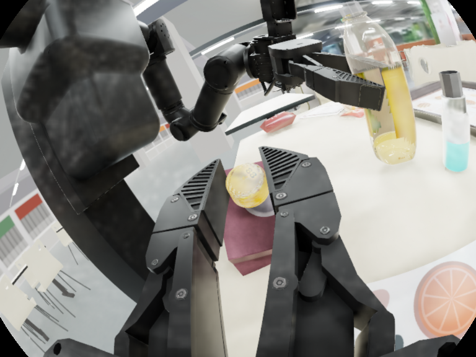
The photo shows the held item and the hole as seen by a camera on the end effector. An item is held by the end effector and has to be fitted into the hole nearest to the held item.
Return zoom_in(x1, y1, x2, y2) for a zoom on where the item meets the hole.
zoom_in(190, 140, 300, 250)
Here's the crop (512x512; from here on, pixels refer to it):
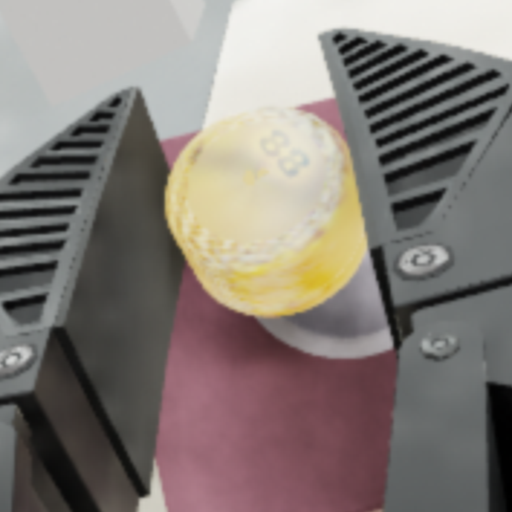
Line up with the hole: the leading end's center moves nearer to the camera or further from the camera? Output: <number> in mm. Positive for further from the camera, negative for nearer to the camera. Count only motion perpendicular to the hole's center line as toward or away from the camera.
4.1
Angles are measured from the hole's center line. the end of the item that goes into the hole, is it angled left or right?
right
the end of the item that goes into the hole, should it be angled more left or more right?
left
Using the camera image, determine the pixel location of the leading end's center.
[279, 234]
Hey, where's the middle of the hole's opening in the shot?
[344, 255]
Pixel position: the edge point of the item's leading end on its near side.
[280, 317]
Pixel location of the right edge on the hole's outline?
[431, 250]
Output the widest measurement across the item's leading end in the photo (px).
183
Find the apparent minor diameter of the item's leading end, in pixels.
153
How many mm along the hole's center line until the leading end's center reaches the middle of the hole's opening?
16.9 mm
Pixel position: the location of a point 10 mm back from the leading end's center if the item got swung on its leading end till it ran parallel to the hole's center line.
[275, 204]
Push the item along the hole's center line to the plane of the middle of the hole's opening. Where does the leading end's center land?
[284, 278]
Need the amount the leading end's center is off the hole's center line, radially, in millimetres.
11.9
